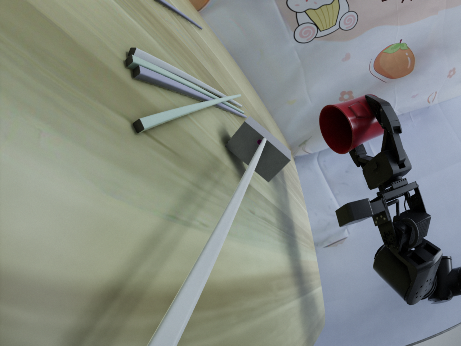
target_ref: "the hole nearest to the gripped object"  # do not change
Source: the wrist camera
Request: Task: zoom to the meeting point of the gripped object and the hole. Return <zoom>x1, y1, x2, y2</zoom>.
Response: <zoom>210, 100, 310, 200</zoom>
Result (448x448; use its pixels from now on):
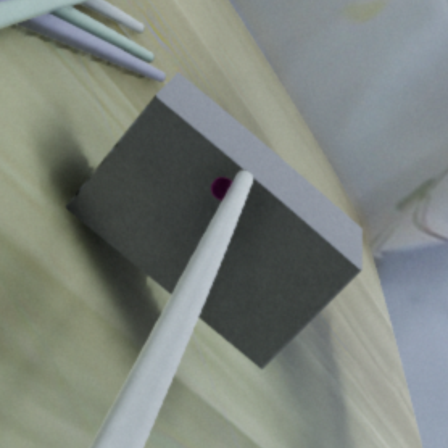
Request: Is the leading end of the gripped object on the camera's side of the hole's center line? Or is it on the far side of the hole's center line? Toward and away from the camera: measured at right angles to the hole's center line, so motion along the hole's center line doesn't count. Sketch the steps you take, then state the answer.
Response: Leading end at [245, 177], hole at [223, 188]
Gap along the axis ≈ 6.1 mm
Pushed straight in, it lands at [247, 170]
Its miss has a component of 26.6 px towards the camera
Scale that way ≈ 4.0 px/mm
Offset = 26.6 / 4.0 = 6.6 mm
Answer: Camera's side
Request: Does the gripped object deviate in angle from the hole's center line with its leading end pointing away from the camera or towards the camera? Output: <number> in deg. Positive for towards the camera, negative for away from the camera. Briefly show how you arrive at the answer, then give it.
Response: If it were straight, the gripped object would be seen about 17° from end-on
It's seen about 17° from end-on
Its tail end leans 17 - 17 = 0°
Answer: 0
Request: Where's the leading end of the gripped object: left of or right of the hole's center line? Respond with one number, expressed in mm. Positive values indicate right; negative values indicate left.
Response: 3.7
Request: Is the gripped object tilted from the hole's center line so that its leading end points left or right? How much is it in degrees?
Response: Right, 1 degree
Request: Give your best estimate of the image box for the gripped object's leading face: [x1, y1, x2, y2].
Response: [236, 169, 253, 186]
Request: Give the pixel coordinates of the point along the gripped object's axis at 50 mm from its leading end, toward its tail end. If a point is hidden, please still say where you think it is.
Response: [210, 250]
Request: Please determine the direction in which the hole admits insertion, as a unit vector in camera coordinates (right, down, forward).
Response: [0.25, -0.41, 0.87]
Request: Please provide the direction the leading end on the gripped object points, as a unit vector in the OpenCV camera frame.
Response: [0.27, -0.41, 0.87]
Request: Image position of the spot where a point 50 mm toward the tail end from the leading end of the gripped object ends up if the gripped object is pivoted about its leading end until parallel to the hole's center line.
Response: [215, 252]
